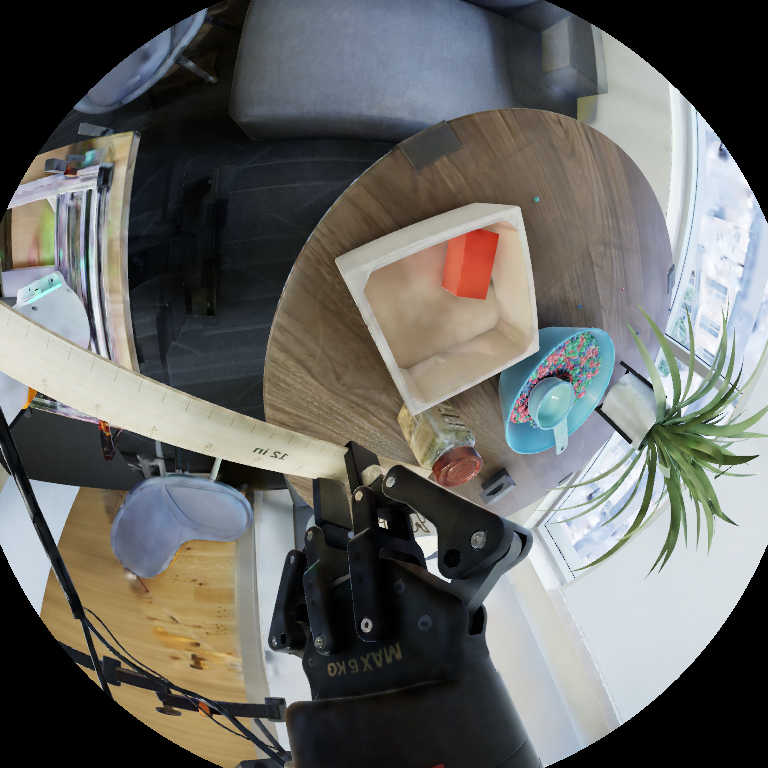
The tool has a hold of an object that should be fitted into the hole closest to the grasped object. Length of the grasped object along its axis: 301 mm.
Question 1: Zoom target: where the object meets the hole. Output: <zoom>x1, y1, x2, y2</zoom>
<zoom>370, 410, 520, 560</zoom>
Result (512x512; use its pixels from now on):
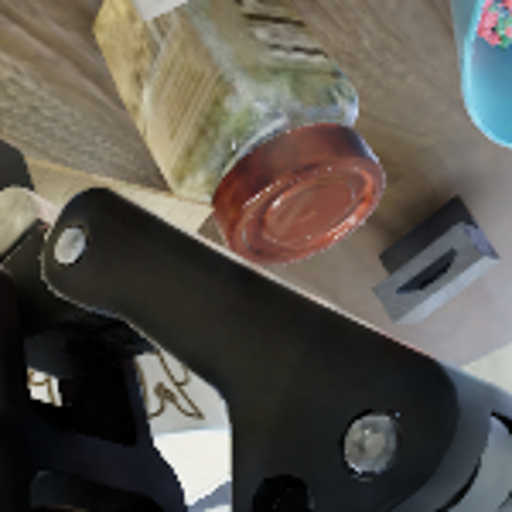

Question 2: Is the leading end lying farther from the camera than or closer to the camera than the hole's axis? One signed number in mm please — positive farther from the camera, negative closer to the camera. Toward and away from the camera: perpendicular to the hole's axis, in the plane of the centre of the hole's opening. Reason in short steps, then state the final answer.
Leading end at [168, 244], hole at [428, 275]
Gap along the axis ≈ 239.7 mm
Pushed straight in, it lands at [424, 275]
Its miss has a component of 4.0 px farther from the camera
Scale that way ≈ 2.06 px/mm
Offset = 4.0 / 2.06 = 1.9 mm
=> +1.9

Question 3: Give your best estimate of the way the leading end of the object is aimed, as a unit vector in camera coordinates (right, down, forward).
[0.59, 0.35, 0.73]

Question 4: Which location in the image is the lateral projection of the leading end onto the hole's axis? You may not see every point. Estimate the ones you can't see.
[175, 245]
